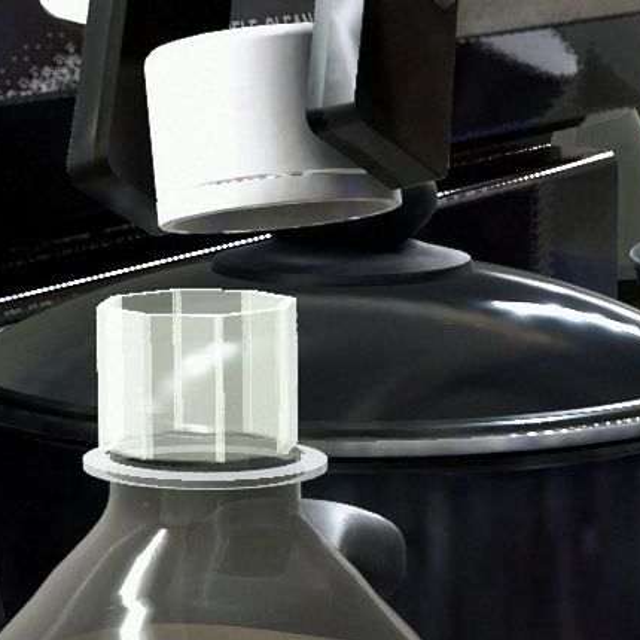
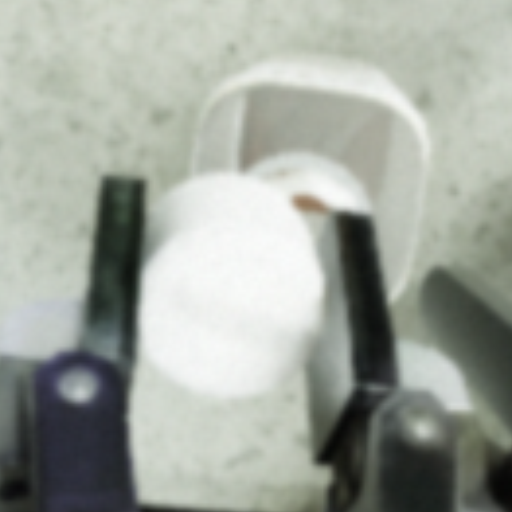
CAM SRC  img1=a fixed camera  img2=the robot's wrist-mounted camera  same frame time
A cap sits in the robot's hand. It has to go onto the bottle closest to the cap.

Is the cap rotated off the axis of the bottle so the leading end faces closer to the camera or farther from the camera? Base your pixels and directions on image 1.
Closer
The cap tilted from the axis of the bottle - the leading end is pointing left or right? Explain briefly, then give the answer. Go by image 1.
Leading end at [280, 219]
20 mm back along its center line: [263, 62]
If it were straight, that would be at [278, 60]
The difference has a component of 15.1 px left
At about 7.92 px/mm, that's 15.1 / 7.92 = 1.9 mm
Its rear end leans asin(1.9 / 20) = 5° that way, so its leading end points right
So: Right
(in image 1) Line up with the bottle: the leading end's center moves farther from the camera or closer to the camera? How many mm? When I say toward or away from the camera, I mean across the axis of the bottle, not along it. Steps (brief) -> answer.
Image 1: leading end at [280, 219], bottle at [196, 301]
Image 2: leading end at [223, 257], bottle at [299, 254]
Let g be the gap along the axis, d the offset away from image 1's camera, and s the offset to the right in image 1
s ≈ 11.0 mm
In image 1 it looks 10.2 mm out along the axis: 0.99 g + 0.13 d = 10.2
In image 2 it looks 2.0 mm out along the axis: 0.26 g + 0.84 d + 0.47 s = 2.0
Solving: g = 11.3 mm, d = -7.3 mm
So: Farther, 7.3 mm
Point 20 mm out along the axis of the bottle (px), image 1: [193, 146]
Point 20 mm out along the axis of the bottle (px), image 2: [295, 285]
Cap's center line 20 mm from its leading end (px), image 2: [231, 307]
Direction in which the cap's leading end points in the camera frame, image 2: [-0.03, -0.42, 0.91]
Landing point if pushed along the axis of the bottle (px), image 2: [230, 241]
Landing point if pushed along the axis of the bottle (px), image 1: [282, 307]
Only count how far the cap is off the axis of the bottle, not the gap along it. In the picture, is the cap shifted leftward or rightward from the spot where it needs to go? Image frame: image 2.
It's shifted leftward.
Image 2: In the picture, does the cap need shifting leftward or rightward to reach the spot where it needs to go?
It needs shifting rightward.
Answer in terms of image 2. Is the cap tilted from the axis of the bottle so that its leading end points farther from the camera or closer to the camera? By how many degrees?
Closer, 6°
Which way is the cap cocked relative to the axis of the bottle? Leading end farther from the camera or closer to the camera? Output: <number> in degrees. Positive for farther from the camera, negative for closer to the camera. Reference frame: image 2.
-6
